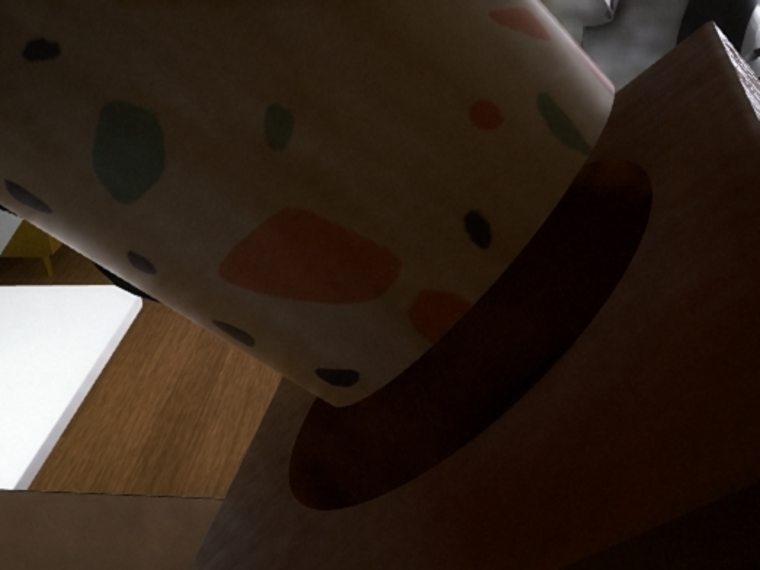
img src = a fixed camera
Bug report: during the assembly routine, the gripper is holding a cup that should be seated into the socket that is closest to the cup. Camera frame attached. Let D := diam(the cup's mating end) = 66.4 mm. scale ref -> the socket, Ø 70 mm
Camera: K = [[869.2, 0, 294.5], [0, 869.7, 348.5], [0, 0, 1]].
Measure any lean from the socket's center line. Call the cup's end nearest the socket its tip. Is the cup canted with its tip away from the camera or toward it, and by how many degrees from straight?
Tip toward the camera, 4.7°

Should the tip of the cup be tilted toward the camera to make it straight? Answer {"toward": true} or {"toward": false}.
{"toward": false}

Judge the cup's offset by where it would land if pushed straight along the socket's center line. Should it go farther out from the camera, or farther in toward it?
Farther out from the camera, 2.2 mm.

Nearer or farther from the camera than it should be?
nearer

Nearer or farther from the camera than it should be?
nearer

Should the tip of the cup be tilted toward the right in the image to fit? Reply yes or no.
no

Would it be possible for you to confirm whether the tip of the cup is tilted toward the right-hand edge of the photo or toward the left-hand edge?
It is tilted toward the right-hand edge.

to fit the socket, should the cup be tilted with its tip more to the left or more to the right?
left

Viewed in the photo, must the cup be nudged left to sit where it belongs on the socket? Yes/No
Yes
